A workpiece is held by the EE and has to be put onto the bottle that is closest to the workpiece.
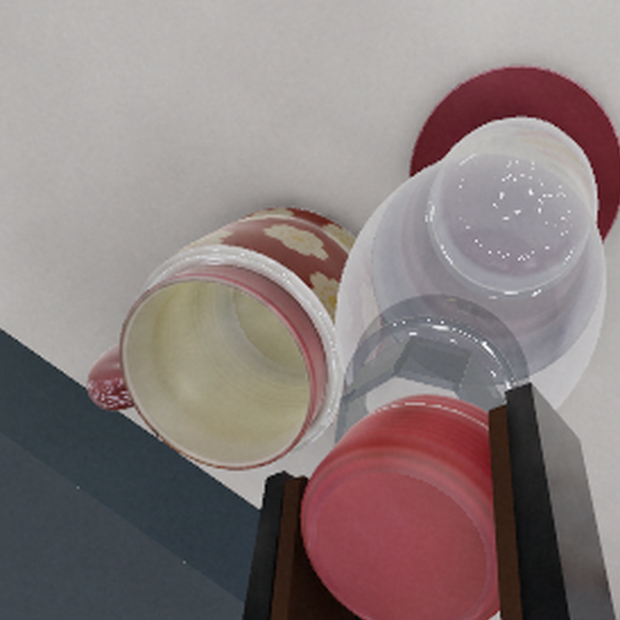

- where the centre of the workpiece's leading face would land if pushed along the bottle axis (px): (445, 471)
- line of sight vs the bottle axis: 31 degrees
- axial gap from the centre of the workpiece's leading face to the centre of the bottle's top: 5.6 mm
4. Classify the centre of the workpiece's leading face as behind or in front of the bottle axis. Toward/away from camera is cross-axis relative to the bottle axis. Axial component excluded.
behind
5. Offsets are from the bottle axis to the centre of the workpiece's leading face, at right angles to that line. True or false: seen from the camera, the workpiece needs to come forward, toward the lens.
True
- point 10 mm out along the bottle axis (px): (398, 479)
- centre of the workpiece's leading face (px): (439, 489)
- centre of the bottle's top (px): (412, 446)
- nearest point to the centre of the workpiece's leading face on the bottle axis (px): (404, 464)
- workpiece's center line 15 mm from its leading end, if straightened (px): (420, 547)
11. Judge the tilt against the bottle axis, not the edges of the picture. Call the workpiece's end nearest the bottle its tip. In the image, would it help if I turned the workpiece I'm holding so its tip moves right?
No
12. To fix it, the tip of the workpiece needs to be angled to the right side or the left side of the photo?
It needs to be angled to the left side.
